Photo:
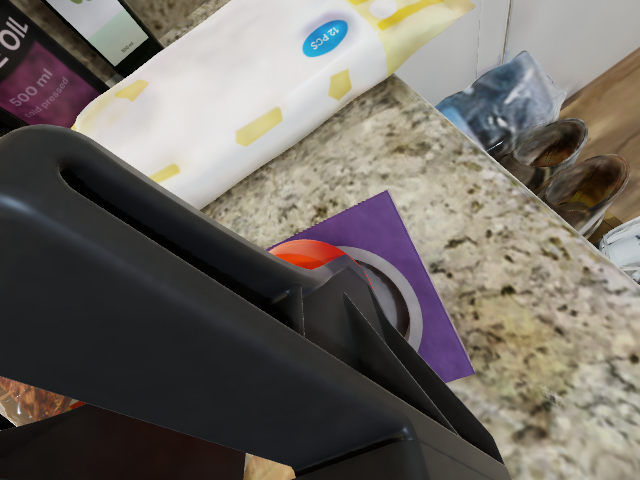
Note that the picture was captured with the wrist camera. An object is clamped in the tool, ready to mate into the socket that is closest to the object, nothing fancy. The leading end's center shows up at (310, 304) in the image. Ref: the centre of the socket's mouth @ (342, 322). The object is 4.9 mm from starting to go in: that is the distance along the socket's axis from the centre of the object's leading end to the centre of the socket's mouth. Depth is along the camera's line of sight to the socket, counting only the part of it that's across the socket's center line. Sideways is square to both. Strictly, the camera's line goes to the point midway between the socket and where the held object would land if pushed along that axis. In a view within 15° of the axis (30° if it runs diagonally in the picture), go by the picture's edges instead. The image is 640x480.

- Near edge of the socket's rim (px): (374, 266)
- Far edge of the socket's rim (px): (313, 372)
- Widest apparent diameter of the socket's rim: 134 px
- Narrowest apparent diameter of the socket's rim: 122 px
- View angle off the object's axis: 29°
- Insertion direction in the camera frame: [0.22, -0.17, 0.96]
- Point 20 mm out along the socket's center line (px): (334, 342)
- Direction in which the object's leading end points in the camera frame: [0.26, -0.23, 0.94]
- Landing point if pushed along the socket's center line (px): (312, 300)
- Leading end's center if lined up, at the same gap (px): (340, 326)
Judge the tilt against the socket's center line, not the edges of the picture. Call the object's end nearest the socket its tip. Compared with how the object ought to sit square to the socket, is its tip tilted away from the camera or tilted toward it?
Toward it
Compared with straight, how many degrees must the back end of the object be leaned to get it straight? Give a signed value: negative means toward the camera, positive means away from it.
-4°
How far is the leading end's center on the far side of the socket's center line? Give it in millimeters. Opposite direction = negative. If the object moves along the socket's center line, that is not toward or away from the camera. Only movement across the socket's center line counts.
-2
